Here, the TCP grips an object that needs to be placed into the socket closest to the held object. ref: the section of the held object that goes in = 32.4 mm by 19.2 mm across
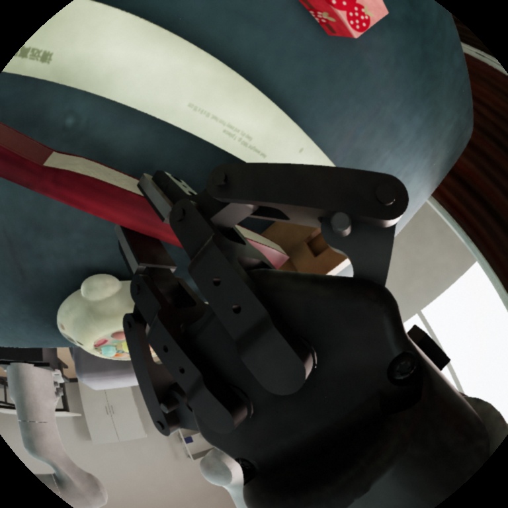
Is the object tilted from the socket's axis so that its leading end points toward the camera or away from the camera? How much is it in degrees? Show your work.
Leading end at [273, 262]
50 mm back along its center line: [243, 249]
If it were straight, that would be at [242, 248]
The difference has a component of 1.3 px toward the camera
At about 0.92 px/mm, that's 1.3 / 0.92 = 1.4 mm
Its rear end leans asin(1.4 / 50) = 2° that way, so its leading end points away from the camera
Answer: Away, 2°
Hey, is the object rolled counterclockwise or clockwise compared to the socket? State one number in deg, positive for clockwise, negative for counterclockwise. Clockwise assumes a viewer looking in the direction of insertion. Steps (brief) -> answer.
Across its leading end, its midline runs from [262, 273] to [284, 250]
Matched to the socket, that would run from [261, 271] to [285, 252]
So it's rolled about 8° counterclockwise
Answer: -8
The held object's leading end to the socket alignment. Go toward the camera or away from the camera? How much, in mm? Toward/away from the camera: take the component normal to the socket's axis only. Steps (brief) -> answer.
Leading end at [273, 262], socket at [278, 272]
Gap along the axis ≈ 19.9 mm
Pushed straight in, it lands at [282, 266]
Its miss has a component of 0.6 px toward the camera
Scale that way ≈ 0.8 px/mm
Offset = 0.6 / 0.8 = 0.7 mm
Answer: Away, 0.7 mm
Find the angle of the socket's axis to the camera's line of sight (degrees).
30°
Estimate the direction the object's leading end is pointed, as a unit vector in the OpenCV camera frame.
[0.55, 0.23, 0.80]
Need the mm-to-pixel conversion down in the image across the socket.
0.9
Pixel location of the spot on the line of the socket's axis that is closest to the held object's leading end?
[269, 269]
